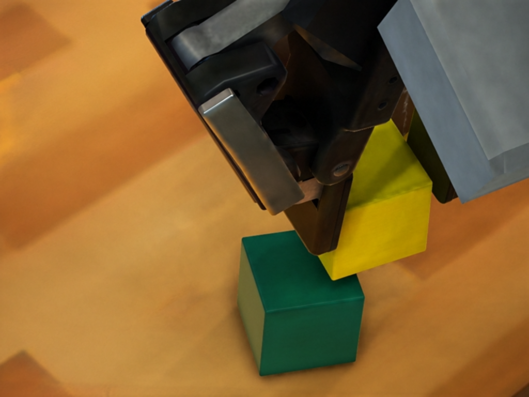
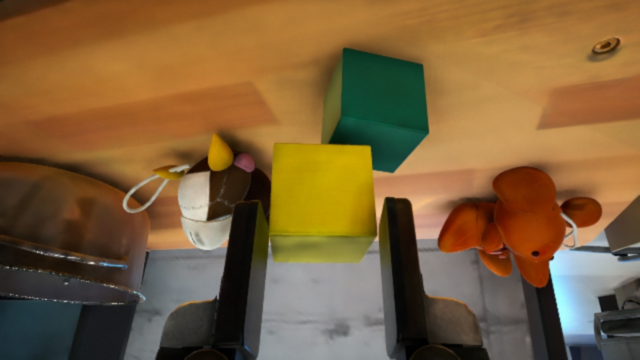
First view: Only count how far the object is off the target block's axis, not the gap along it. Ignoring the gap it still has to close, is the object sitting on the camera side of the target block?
No
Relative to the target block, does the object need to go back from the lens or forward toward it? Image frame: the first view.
Forward toward the lens, 9.1 mm.
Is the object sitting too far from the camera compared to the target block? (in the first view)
Yes
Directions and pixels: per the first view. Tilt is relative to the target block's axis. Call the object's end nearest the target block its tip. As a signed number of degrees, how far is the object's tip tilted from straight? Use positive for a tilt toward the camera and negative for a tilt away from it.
-2°
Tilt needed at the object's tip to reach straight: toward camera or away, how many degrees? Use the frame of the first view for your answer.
Toward, 2°
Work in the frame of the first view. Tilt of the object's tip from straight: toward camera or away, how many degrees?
Away, 2°
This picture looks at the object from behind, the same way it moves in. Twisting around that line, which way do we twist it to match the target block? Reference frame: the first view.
Clockwise.
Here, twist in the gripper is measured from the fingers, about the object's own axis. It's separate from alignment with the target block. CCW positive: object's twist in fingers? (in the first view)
-6°
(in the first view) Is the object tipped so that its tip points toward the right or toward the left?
Its tip points toward the right.
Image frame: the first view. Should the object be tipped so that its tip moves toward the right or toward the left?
Its tip should move toward the left.
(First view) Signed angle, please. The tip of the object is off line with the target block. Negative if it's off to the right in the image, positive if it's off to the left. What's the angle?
-3°
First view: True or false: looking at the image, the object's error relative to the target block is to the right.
True
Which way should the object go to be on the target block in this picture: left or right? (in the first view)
left
